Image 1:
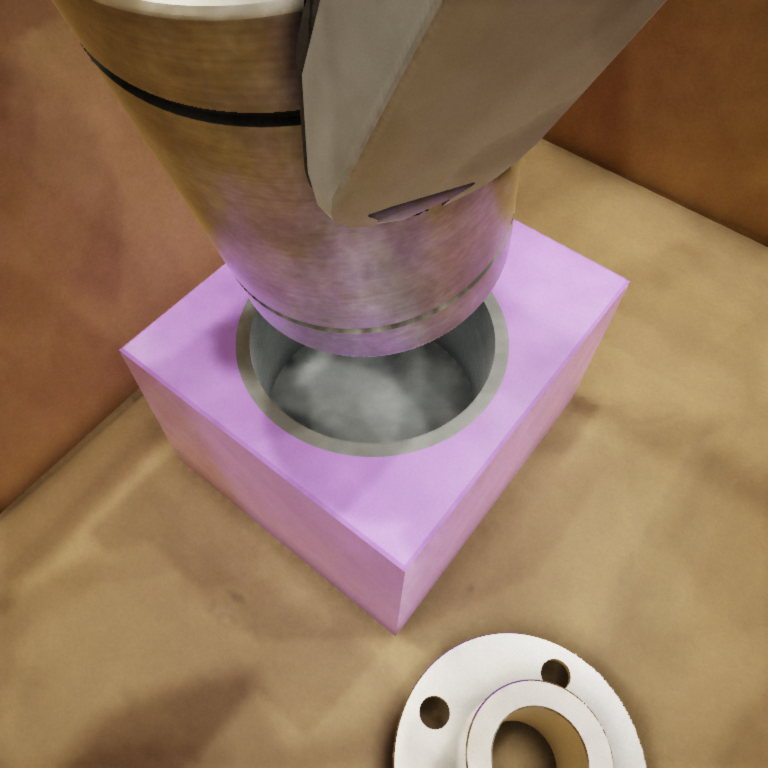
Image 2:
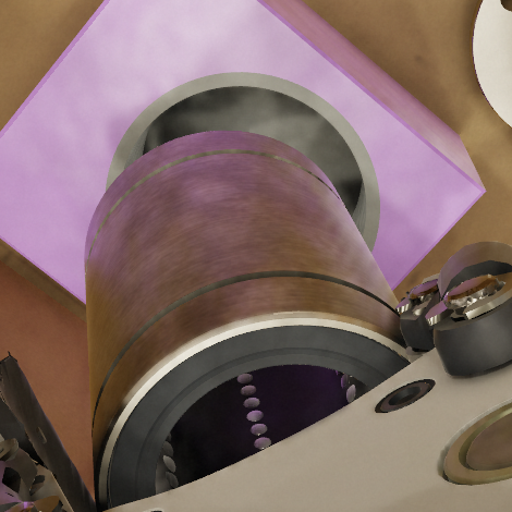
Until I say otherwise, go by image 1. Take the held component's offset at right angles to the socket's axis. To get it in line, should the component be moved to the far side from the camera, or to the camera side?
To the camera side, 2.2 mm.
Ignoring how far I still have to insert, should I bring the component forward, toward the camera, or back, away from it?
I should bring it forward.
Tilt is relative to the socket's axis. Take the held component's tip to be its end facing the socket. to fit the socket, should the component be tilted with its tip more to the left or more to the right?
left
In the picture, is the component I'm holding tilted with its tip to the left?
No
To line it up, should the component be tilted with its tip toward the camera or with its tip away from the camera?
Tilt it 13° with its tip toward the camera.
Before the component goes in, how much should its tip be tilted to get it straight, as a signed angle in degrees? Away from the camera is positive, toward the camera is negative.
-13°
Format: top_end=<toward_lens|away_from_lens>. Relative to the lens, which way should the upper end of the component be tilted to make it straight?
top_end=away_from_lens
